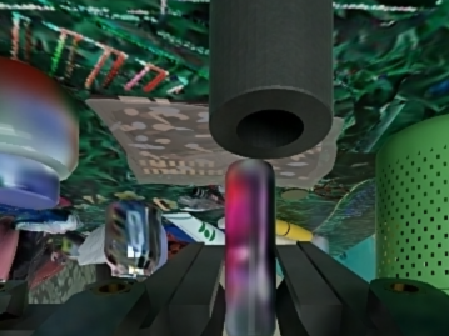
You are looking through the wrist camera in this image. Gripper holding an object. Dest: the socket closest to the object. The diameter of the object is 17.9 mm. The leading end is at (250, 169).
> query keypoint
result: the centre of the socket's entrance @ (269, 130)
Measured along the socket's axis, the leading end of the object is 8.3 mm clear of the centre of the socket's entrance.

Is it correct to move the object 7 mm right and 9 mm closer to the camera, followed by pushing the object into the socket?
Yes. It's already straight, so go ahead.
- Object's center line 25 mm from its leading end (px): (250, 239)
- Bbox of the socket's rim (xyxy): [236, 109, 304, 148]
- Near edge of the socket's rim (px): (271, 109)
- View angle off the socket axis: 60 degrees
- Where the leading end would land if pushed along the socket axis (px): (250, 146)
